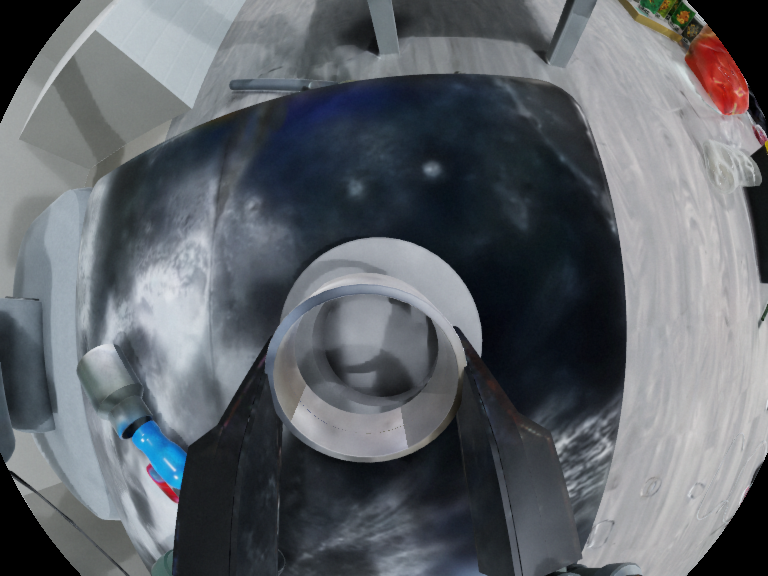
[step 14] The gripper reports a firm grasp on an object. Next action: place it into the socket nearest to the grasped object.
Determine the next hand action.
Tilt the object's rear end 11° to the left and 13° toward the top of the picture, pivoting on its leading end. Move the object 1.8 mm to the left. Then slide it straight in.
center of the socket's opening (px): (373, 343)
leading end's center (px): (366, 353)
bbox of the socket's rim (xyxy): [312, 277, 440, 406]
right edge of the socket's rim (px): (440, 343)
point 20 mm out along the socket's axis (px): (361, 351)
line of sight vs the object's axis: 22°
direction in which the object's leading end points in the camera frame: [-0.05, -0.16, 0.99]

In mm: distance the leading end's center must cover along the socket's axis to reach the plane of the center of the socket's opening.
Unclear when looking along the axis: roughly 13 to 24 mm. A side view would help.
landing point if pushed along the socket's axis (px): (379, 344)
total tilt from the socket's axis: 17°
